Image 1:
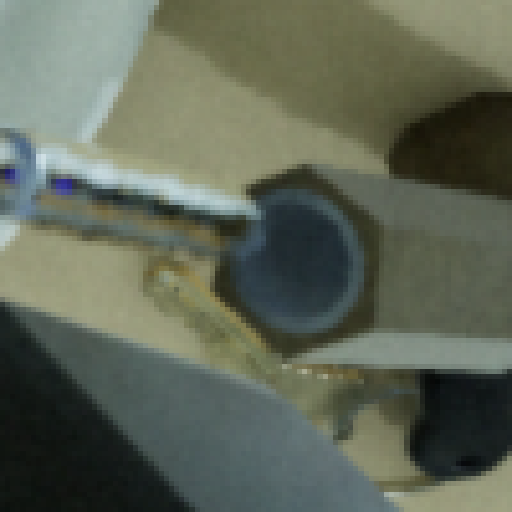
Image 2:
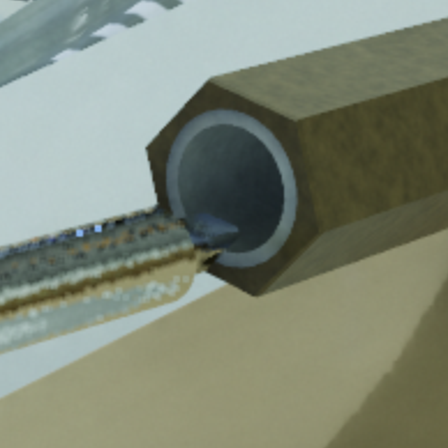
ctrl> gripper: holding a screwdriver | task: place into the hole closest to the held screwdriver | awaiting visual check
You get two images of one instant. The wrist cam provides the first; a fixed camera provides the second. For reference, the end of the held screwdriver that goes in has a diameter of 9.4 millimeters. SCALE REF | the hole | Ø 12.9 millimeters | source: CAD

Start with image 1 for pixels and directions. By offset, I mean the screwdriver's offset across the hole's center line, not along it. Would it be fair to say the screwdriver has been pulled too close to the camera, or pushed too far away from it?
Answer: pushed
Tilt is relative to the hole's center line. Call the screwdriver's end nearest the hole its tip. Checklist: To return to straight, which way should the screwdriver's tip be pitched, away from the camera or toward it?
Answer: The tip should be pitched 2.9° toward the camera.
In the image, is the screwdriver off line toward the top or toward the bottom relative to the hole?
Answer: Toward the top
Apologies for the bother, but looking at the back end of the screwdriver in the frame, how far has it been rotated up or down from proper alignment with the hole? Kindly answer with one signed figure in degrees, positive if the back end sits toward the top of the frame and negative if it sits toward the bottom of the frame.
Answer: +2.4°
